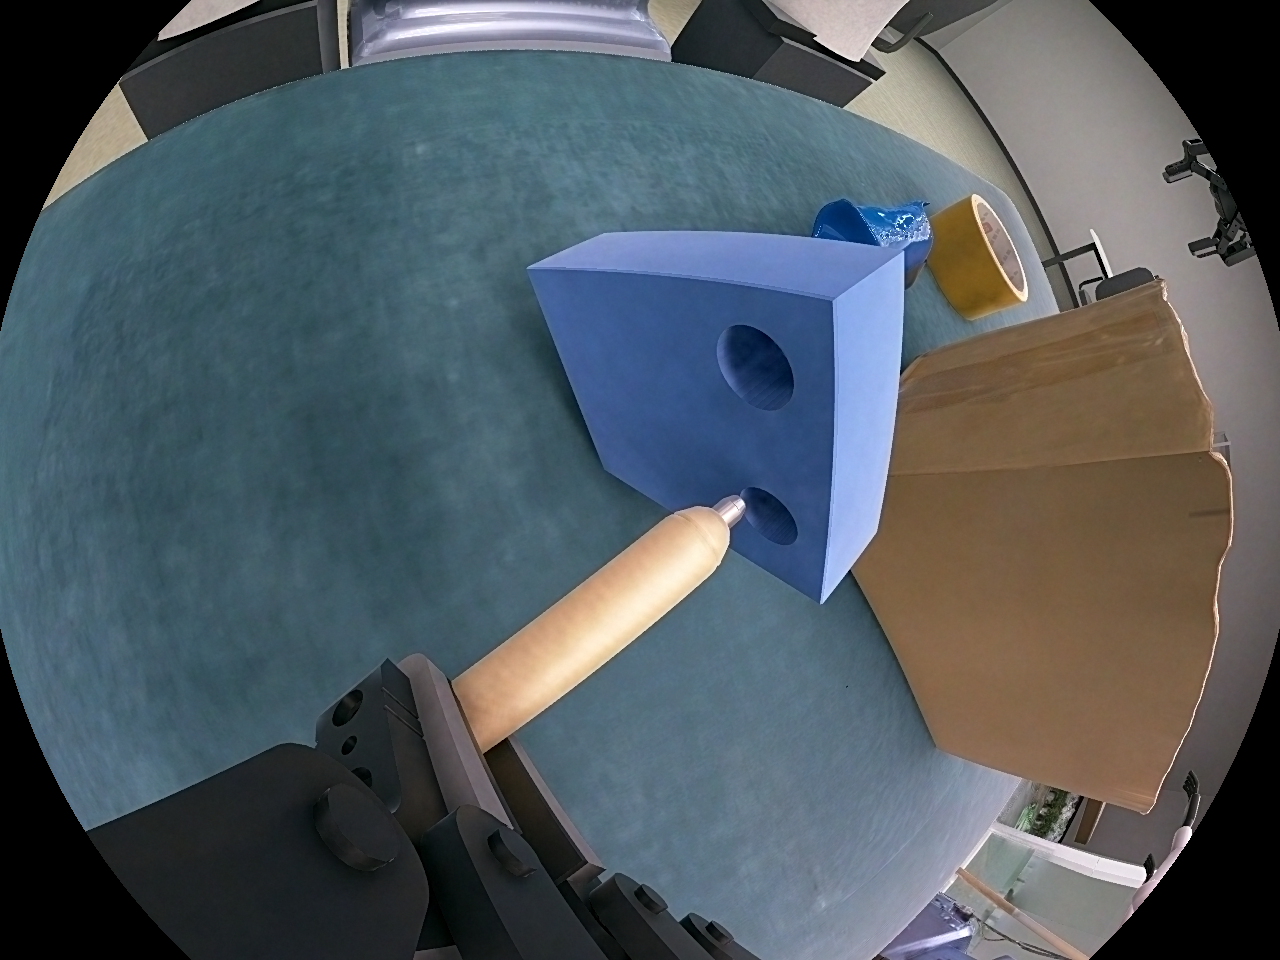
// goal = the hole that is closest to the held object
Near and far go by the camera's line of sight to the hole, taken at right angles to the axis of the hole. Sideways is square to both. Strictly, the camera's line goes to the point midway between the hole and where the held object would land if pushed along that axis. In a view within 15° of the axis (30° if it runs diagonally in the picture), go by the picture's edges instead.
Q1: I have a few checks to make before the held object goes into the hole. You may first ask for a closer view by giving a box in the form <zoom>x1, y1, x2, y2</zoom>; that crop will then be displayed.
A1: <zoom>490, 330, 840, 680</zoom>
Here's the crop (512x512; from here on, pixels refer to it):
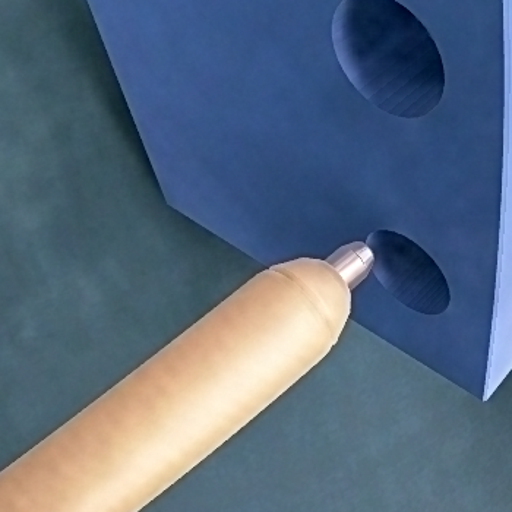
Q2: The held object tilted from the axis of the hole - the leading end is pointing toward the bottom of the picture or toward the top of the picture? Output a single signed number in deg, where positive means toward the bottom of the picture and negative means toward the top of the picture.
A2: +2.4
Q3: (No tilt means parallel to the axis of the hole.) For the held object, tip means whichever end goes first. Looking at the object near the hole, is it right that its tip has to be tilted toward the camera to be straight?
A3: No
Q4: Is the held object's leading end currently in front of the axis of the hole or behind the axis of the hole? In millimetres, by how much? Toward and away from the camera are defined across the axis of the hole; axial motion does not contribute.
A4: in front, 8 mm
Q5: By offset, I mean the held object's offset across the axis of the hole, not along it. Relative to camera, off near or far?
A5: Near
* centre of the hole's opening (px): (406, 273)
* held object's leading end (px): (366, 250)
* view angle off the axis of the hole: 59.6 degrees
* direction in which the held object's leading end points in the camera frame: [0.76, -0.57, 0.30]
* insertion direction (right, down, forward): [0.73, -0.58, 0.36]
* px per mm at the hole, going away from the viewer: 3.6
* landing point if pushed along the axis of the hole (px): (397, 220)
